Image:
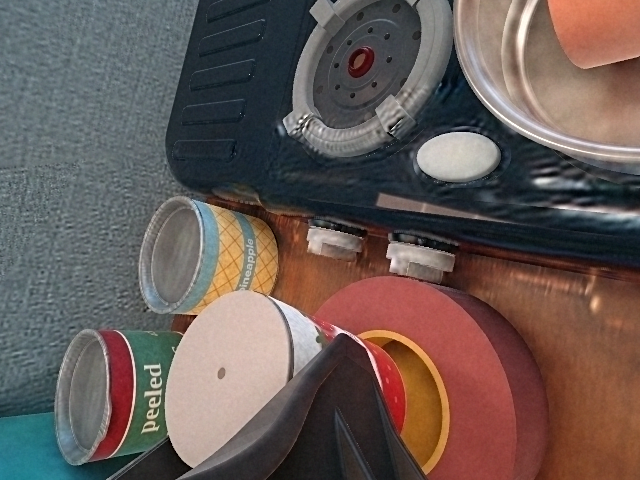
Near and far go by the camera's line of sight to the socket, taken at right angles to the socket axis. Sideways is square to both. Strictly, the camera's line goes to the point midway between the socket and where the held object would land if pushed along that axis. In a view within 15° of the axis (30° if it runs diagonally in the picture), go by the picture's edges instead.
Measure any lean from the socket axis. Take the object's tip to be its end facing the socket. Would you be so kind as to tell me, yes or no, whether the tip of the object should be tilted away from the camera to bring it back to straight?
No
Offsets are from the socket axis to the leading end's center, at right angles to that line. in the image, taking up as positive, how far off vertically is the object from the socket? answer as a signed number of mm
+2 mm
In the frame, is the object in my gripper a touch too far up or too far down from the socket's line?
up
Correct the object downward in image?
Yes
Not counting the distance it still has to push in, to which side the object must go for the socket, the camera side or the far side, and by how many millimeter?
To the camera side, 5 mm.
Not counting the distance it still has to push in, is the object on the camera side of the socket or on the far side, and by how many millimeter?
On the far side, 5 mm.
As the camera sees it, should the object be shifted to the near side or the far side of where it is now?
the near side
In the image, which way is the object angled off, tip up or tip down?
Tip down
